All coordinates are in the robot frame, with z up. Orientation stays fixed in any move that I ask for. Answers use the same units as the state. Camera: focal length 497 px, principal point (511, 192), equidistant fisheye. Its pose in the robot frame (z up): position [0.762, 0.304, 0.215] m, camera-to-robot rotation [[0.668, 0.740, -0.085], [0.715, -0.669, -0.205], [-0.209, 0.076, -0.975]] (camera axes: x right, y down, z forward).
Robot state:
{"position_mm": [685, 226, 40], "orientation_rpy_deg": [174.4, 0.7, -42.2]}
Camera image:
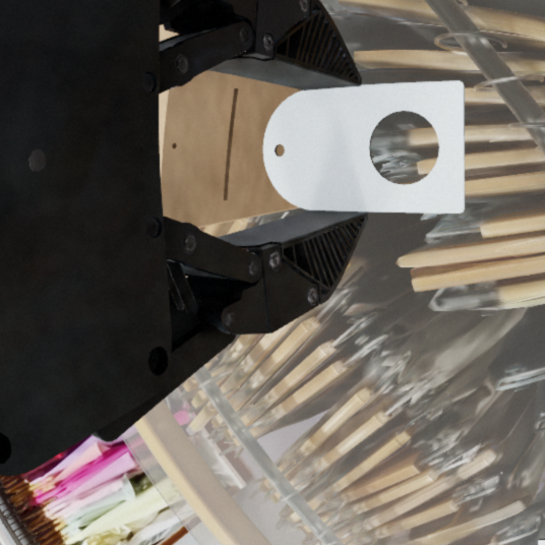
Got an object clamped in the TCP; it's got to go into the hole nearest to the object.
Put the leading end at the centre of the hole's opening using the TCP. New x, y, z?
[668, 213, 40]
